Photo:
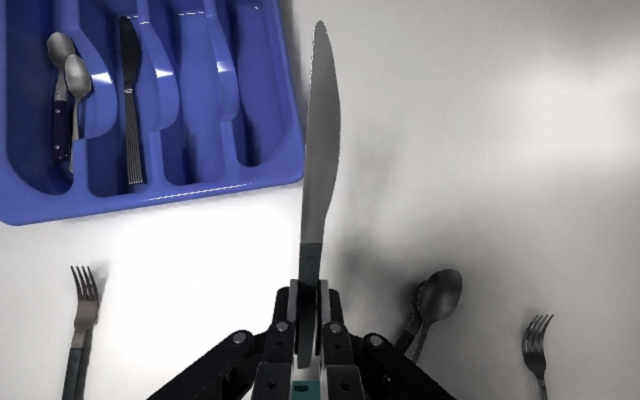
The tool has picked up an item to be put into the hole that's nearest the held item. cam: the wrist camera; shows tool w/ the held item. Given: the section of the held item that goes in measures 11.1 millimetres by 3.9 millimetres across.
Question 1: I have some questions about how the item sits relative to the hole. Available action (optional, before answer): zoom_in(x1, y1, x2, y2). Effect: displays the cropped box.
zoom_in(250, 300, 350, 400)
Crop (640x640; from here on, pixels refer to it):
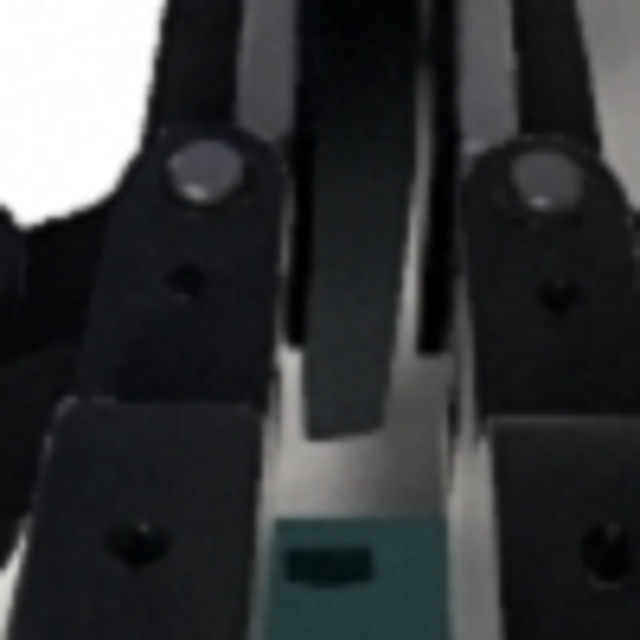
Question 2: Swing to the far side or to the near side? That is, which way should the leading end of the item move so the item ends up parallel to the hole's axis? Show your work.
If it were straight, the item would be seen about 31° from end-on
It's seen about 32° from end-on
Its tail end leans 32 - 31 = 1° to the far side, so its leading end points to the near side
Answer: far side
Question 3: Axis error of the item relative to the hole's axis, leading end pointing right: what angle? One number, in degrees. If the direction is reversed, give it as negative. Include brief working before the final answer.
Leading end at (342, 430)
50 mm back along its center line: (363, 127)
If it were straight, that would be at (359, 139)
The difference has a component of 3.6 px right
At about 9.44 px/mm, that's 3.6 / 9.44 = 0.4 mm
Its tail end leans asin(0.4 / 50) = 0° that way
Answer: 0
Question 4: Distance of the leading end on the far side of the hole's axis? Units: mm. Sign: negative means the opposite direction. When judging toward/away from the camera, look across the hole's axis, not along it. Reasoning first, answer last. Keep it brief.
Leading end at (342, 430), hole at (329, 566)
Gap along the axis ≈ 29.6 mm
Pushed straight in, it lands at (334, 573)
Its miss has a component of 6.3 px to the near side
Scale that way ≈ 8.79 px/mm
Offset = 6.3 / 8.79 = 0.7 mm
Answer: -0.7
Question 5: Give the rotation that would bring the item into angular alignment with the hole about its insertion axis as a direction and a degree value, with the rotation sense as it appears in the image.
clockwise 9 deg
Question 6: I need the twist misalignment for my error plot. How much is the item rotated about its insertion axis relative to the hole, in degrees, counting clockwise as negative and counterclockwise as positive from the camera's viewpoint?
9°
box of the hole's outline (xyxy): [282, 547, 375, 586]
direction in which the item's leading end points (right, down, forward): [-0.07, 0.91, 0.40]
